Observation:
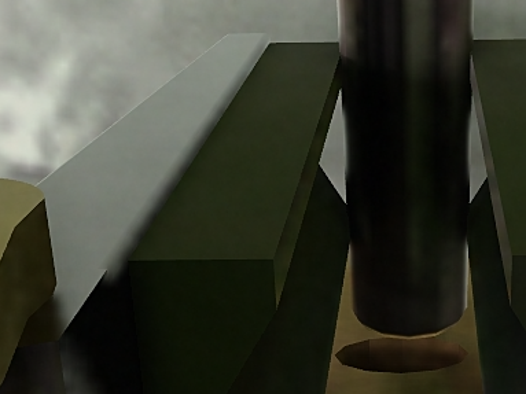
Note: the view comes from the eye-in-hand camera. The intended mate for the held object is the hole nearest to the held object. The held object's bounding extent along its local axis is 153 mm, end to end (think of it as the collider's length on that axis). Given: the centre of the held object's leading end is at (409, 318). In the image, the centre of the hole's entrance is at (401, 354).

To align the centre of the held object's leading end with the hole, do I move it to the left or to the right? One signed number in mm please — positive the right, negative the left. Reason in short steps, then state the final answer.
Leading end at (409, 318), hole at (401, 354)
Gap along the axis ≈ 3.5 mm
Pushed straight in, it lands at (409, 348)
Its miss has a component of 7.9 px to the right
Scale that way ≈ 9.02 px/mm
Offset = 7.9 / 9.02 = 0.9 mm
=> -0.9
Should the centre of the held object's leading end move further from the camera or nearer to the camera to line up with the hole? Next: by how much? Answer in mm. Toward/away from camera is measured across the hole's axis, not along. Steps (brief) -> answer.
Leading end at (409, 318), hole at (401, 354)
Gap along the axis ≈ 3.5 mm
Pushed straight in, it lands at (409, 348)
Its miss has a component of 5.4 px further from the camera
Scale that way ≈ 3.15 px/mm
Offset = 5.4 / 3.15 = 1.7 mm
=> nearer, 1.7 mm
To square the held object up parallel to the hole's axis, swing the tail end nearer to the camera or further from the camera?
further
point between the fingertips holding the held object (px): (407, 145)
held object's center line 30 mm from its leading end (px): (406, 56)
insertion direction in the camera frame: [0.02, 0.91, 0.40]
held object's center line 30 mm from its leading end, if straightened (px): (406, 35)
